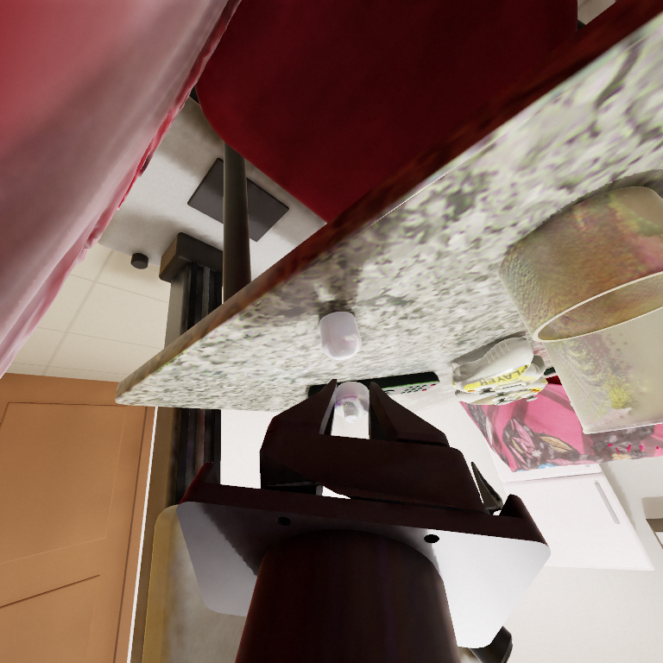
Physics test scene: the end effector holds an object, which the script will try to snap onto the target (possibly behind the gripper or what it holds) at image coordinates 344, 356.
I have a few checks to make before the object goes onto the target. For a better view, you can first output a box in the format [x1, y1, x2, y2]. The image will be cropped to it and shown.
[300, 310, 430, 440]
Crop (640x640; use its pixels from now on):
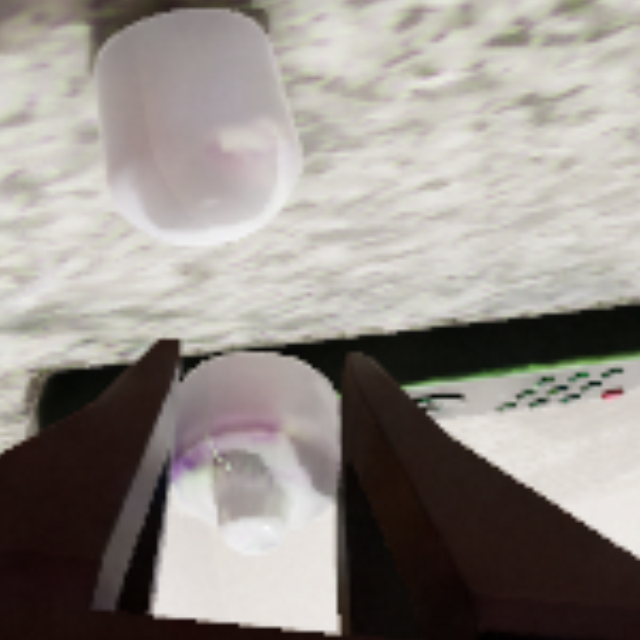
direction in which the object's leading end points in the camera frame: [0.08, -0.60, 0.80]
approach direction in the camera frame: [-0.17, -0.88, 0.44]
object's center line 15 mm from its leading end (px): (253,498)
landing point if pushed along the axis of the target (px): (217,216)
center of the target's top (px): (216,229)

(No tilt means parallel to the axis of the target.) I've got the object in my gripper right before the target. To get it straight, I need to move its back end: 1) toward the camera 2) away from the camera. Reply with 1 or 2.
2

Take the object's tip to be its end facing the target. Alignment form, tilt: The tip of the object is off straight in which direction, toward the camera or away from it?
The tip is off straight by 29° away from the camera.

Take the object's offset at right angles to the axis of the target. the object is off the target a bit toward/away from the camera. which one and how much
toward, 5.1 mm

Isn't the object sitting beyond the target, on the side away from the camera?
No
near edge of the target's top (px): (212,208)

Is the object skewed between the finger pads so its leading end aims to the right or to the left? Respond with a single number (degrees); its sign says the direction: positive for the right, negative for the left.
0
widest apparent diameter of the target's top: 115 px
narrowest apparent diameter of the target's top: 40 px
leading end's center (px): (256,406)
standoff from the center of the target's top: 28.0 mm
